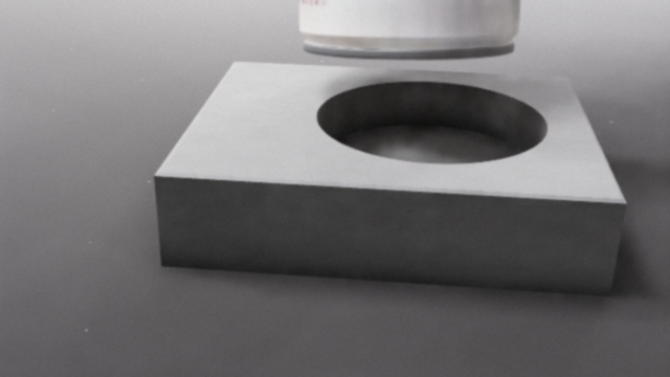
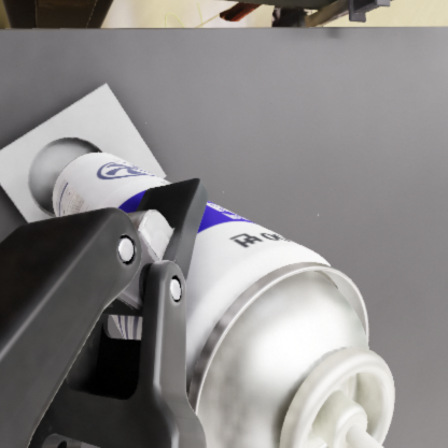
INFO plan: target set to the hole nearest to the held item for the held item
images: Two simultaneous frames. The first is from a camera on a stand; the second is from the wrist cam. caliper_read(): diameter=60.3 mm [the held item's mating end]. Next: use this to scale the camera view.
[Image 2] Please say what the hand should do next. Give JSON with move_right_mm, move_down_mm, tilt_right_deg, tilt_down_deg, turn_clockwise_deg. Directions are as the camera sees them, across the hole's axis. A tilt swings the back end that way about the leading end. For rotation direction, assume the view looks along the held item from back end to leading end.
{"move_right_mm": -15.1, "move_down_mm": -9.3, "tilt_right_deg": -8, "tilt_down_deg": -8, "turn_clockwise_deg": 0}
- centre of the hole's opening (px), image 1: [430, 117]
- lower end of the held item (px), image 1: [407, 50]
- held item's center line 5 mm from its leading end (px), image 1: [408, 32]
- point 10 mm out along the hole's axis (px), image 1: [433, 82]
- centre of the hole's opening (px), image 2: [70, 178]
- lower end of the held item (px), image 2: [93, 192]
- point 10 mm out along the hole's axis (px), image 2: [72, 179]
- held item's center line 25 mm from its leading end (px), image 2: [105, 203]
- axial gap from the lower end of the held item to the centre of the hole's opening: 13 mm
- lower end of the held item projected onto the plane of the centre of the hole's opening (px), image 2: [91, 190]
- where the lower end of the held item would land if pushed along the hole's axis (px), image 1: [405, 96]
